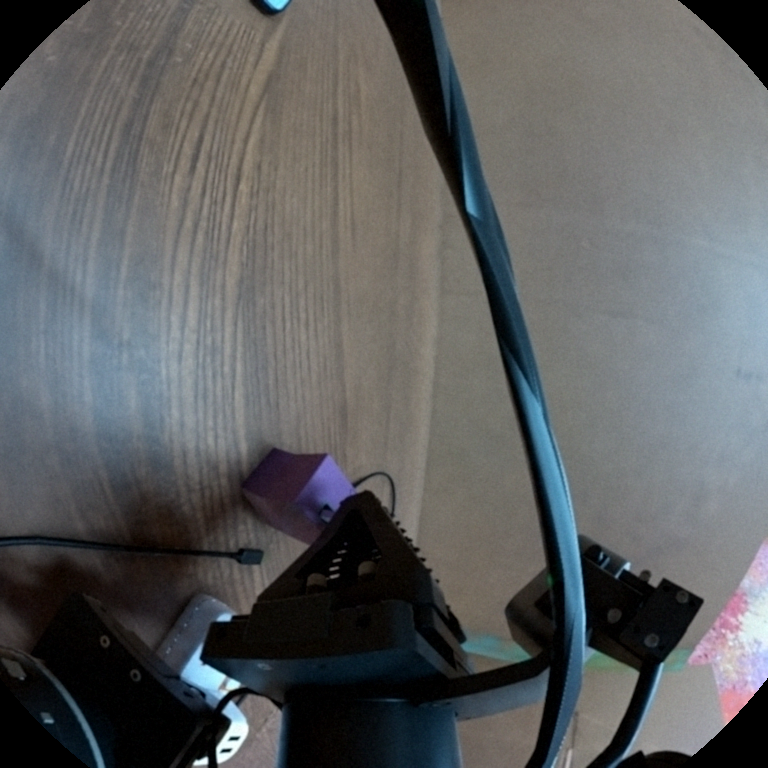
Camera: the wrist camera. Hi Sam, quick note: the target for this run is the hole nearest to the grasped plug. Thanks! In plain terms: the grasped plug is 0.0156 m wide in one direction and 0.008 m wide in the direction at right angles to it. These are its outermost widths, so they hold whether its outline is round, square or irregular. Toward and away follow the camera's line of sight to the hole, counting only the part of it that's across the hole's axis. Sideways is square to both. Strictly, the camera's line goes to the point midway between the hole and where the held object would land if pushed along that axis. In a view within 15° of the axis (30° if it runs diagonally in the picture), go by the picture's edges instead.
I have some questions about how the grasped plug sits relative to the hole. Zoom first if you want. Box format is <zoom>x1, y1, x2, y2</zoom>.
<zoom>270, 470, 370, 570</zoom>
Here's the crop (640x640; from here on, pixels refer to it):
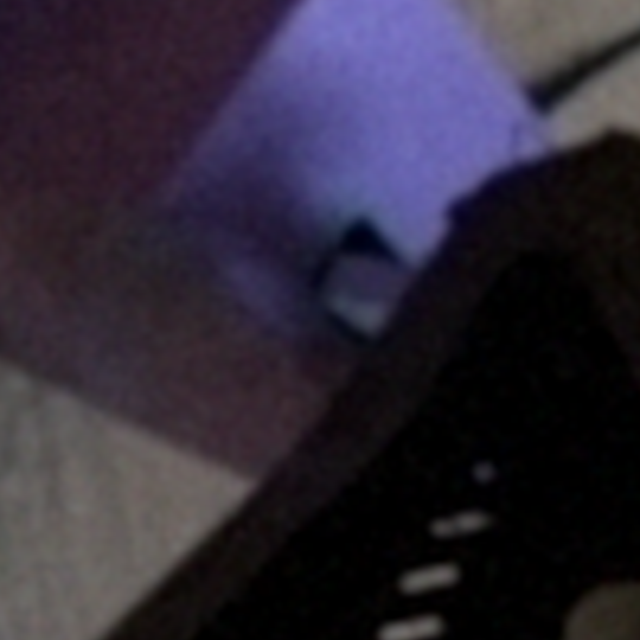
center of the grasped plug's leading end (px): (370, 305)
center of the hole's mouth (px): (384, 305)
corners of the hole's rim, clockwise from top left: (359, 205), (456, 318), (409, 401), (306, 289)
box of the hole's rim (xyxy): [306, 205, 456, 401]
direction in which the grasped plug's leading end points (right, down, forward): [-0.82, 0.16, 0.55]
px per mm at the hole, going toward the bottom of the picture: 10.8
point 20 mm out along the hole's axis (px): (554, 327)
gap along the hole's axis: 1 mm
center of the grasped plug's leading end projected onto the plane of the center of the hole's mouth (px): (358, 304)
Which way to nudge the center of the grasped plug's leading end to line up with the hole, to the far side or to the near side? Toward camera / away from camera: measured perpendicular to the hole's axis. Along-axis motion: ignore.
far side
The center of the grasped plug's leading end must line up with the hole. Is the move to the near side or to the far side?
far side
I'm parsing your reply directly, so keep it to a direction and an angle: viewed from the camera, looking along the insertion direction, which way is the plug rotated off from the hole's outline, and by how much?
counterclockwise 11°
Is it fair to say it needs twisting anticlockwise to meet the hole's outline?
No
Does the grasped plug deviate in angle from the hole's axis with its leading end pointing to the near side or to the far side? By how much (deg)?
0°
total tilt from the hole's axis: 0°
